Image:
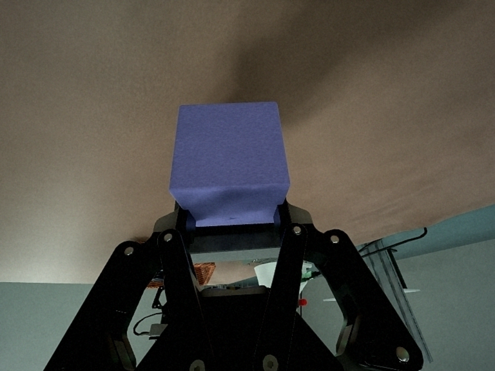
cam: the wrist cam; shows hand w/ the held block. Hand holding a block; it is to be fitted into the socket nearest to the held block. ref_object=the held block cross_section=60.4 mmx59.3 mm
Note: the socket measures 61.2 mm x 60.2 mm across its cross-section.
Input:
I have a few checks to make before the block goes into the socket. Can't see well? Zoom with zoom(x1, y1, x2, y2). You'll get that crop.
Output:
zoom(120, 80, 330, 290)
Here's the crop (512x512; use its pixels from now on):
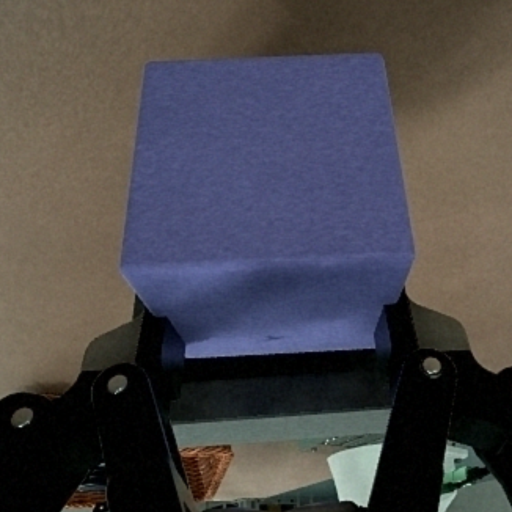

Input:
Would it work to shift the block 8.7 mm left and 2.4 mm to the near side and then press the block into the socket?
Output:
No. Tilt the block's rear end 6° to the far side, pivoting on its leading end. Then make that move, and slide it straight in.
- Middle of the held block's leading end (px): [280, 267]
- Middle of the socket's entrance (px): [258, 292]
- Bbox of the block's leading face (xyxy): [184, 189, 380, 359]
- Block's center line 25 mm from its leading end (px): [275, 230]
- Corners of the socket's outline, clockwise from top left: [175, 227], [338, 216], [357, 370], [161, 384]
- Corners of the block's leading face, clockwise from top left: [193, 197], [361, 189], [380, 349], [184, 359]
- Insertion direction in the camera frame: [0.02, 0.53, 0.85]
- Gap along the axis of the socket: 9.7 mm
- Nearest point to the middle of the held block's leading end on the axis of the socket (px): [255, 278]
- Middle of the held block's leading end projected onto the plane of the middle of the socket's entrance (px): [282, 282]
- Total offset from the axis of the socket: 9.0 mm
